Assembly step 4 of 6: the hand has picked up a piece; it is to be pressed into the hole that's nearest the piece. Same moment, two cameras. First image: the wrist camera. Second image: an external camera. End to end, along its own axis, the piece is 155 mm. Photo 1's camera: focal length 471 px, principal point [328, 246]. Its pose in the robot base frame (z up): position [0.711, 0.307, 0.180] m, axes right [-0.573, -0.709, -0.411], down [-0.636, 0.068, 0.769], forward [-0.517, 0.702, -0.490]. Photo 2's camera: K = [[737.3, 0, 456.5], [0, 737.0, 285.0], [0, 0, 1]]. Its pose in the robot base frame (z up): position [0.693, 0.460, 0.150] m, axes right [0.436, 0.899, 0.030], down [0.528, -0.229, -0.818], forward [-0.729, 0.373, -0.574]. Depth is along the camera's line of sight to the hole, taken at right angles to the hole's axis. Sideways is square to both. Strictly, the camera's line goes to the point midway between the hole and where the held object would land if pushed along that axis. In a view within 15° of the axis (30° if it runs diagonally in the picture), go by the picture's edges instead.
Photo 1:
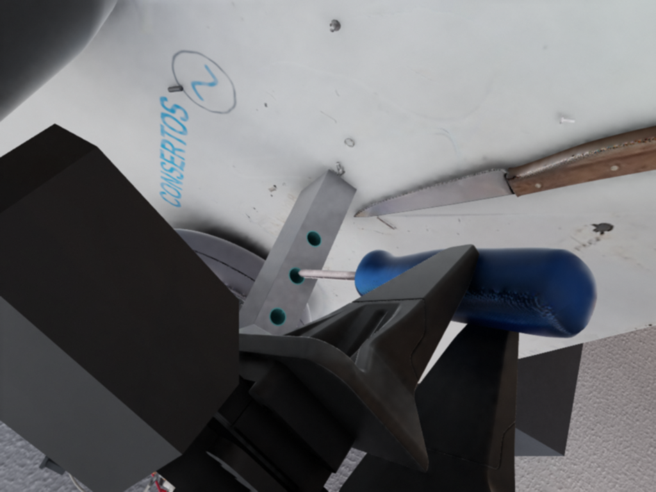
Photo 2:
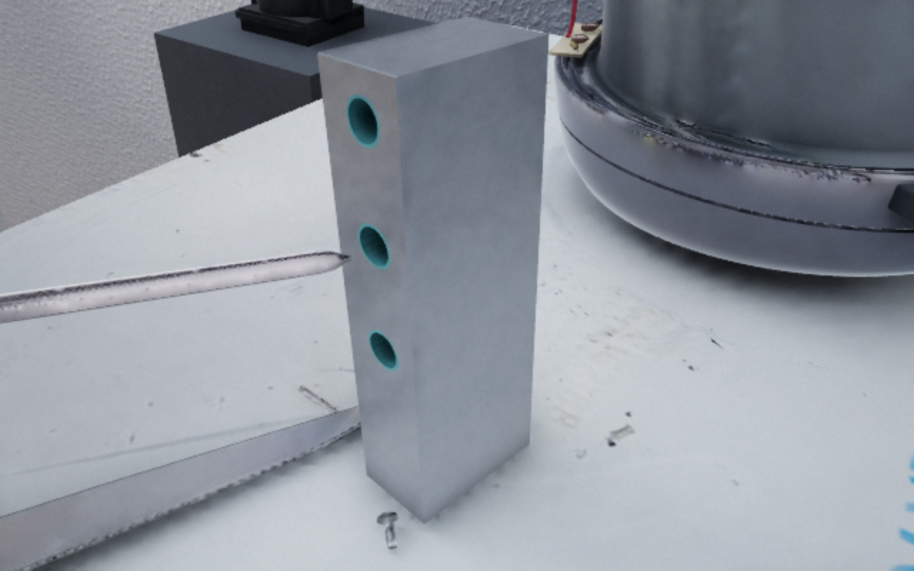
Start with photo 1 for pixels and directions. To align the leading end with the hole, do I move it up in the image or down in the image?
down
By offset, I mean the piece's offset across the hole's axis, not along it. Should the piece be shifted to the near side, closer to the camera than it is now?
No
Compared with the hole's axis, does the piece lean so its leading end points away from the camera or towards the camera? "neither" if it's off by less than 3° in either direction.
away
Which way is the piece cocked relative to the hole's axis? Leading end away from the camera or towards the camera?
away
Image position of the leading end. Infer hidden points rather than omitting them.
[298, 273]
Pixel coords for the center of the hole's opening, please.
[296, 275]
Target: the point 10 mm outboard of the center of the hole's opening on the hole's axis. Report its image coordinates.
[305, 271]
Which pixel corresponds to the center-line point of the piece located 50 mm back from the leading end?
[349, 277]
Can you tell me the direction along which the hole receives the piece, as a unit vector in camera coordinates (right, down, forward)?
[-0.50, 0.26, 0.83]
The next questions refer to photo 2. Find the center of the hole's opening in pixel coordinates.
[373, 246]
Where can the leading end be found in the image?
[350, 258]
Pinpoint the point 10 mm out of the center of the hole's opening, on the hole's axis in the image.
[332, 265]
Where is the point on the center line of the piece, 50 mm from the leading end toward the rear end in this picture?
[53, 298]
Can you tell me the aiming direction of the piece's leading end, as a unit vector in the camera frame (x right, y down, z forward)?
[0.79, -0.14, 0.60]
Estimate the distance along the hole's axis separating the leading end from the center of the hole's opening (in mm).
7.1 mm
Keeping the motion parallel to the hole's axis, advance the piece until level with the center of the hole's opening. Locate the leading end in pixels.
[379, 245]
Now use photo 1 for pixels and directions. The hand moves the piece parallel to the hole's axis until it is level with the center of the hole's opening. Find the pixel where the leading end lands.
[292, 275]
